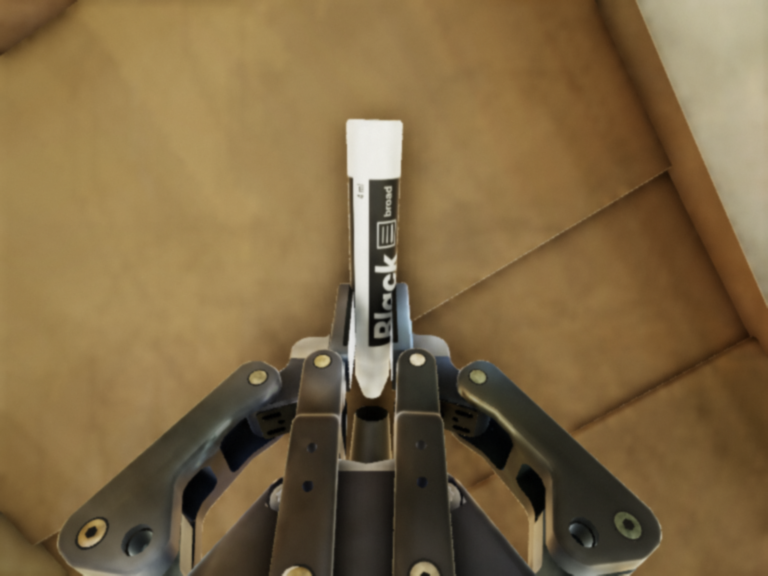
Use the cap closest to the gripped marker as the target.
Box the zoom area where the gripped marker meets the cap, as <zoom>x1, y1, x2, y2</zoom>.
<zoom>300, 290, 470, 460</zoom>
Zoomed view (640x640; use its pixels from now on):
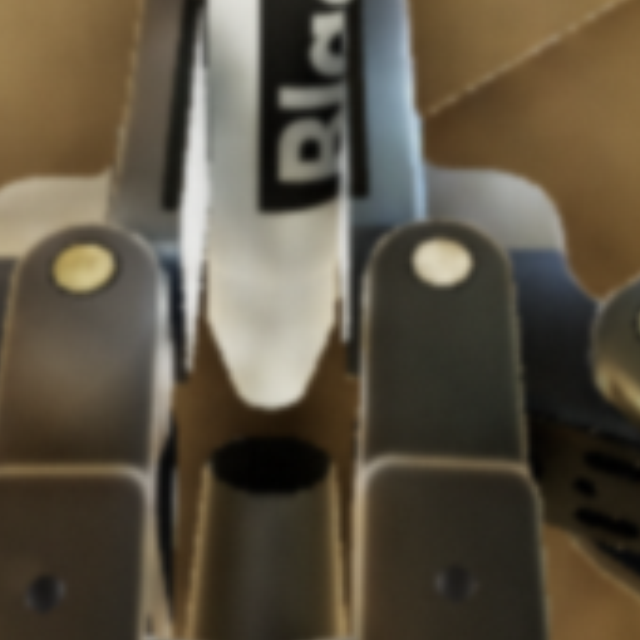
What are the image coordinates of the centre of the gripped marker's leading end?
[271, 385]
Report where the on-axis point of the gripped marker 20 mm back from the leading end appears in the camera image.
[272, 238]
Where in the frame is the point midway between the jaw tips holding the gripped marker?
[274, 45]
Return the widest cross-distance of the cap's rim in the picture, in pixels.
123
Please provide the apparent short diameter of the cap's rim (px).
59
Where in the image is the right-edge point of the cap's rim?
[332, 466]
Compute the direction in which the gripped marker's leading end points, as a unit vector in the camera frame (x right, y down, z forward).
[-0.02, 0.92, 0.40]
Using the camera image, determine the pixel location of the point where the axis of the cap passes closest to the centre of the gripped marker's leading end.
[272, 377]
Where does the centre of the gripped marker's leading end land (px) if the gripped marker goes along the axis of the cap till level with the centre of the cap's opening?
[268, 473]
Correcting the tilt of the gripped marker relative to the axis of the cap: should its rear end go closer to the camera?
no
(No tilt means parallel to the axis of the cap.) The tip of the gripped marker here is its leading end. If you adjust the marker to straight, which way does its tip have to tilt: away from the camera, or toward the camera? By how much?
Toward the camera, 14 degrees
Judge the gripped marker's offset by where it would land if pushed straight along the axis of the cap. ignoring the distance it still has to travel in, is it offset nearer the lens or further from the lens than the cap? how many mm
nearer the lens, 2.1 mm
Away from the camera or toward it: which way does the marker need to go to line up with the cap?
away
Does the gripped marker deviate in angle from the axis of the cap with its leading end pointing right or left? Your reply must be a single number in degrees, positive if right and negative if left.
1
